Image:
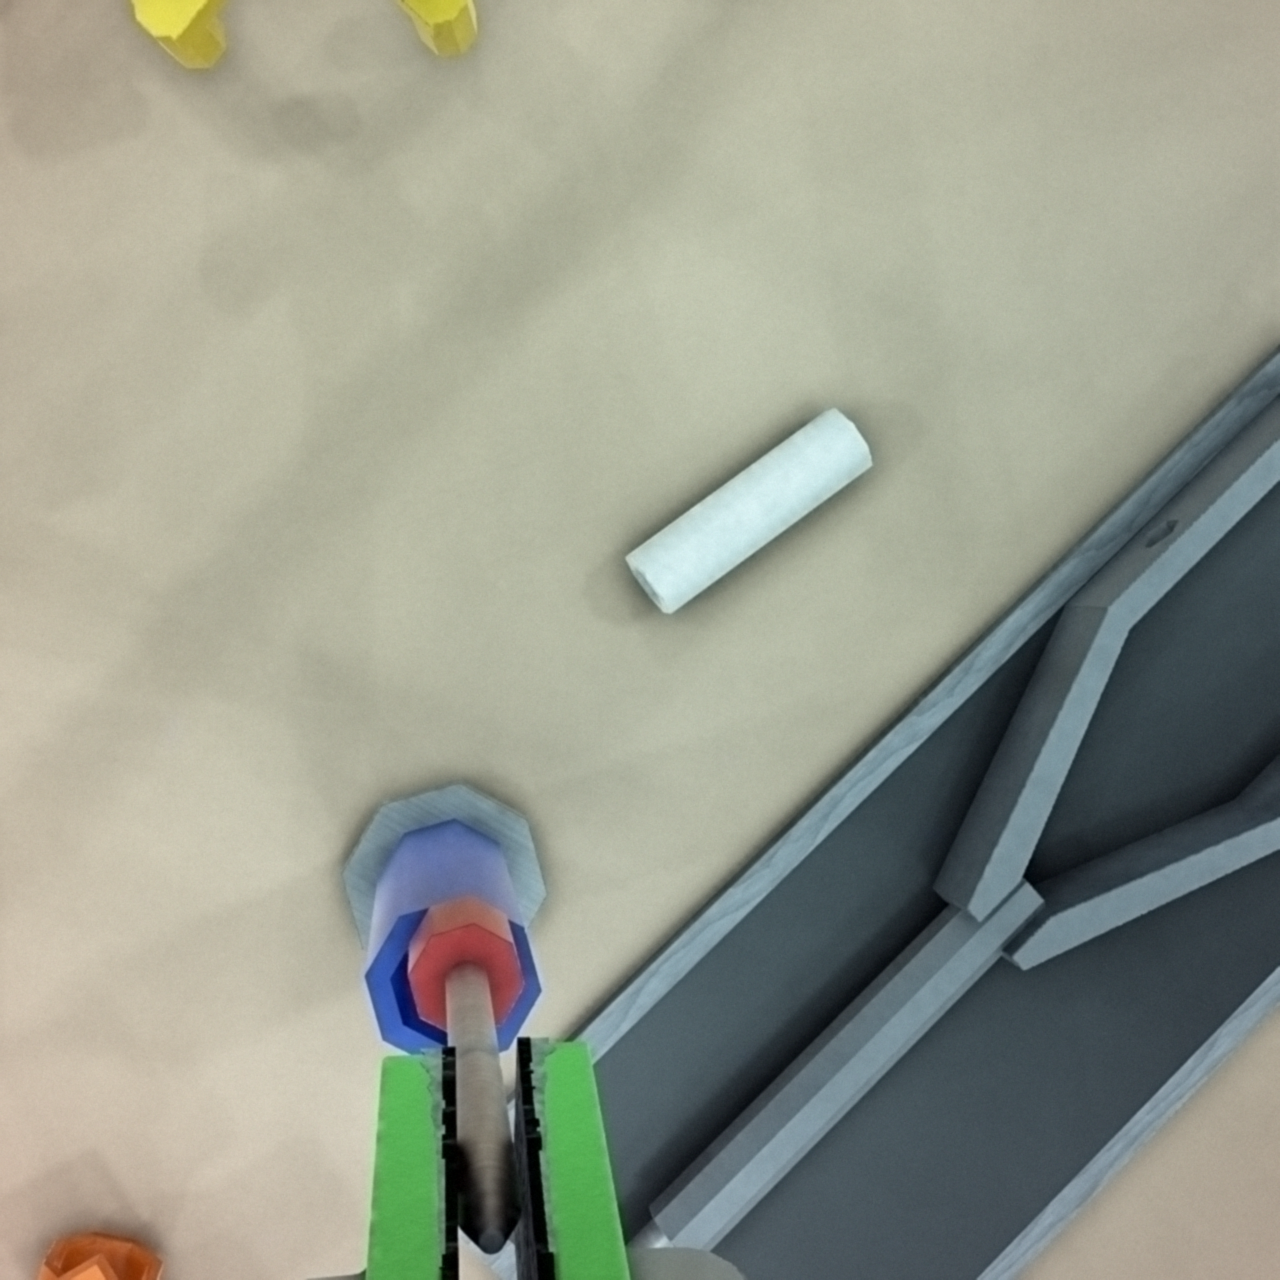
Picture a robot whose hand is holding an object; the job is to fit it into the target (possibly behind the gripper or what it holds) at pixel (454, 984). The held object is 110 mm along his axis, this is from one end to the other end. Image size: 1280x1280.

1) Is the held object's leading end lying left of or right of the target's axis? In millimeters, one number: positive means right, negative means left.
2.3
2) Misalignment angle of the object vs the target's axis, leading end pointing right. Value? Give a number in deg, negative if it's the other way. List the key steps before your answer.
Leading end at [463, 947]
50 mm back along its center line: [472, 1039]
If it were straight, that would be at [474, 1044]
The difference has a component of 2.0 px left
At about 7.0 px/mm, that's 2.0 / 7.0 = 0.3 mm
Its back end leans asin(0.3 / 50) = 0° that way
Answer: 0
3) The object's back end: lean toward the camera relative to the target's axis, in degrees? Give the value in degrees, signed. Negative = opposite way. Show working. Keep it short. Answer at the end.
Leading end at [463, 947]
50 mm back along its center line: [472, 1039]
If it were straight, that would be at [474, 1044]
The difference has a component of 4.9 px toward the camera
At about 6.77 px/mm, that's 4.9 / 6.77 = 0.7 mm
Its back end leans asin(0.7 / 50) = 1° that way, so its leading end points away from the camera
Answer: 1
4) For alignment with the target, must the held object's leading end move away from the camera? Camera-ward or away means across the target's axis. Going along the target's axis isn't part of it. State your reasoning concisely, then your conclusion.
Leading end at [463, 947], target at [454, 984]
Gap along the axis ≈ 0.3 mm
Pushed straight in, it lands at [463, 946]
Its miss has a component of 35.9 px toward the camera
Scale that way ≈ 5.38 px/mm
Offset = 35.9 / 5.38 = 6.7 mm
Answer: Yes
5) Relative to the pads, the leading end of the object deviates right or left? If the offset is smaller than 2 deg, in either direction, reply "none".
none
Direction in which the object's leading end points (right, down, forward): [-0.16, -0.04, 0.99]
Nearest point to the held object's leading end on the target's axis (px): [454, 984]
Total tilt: 1 deg
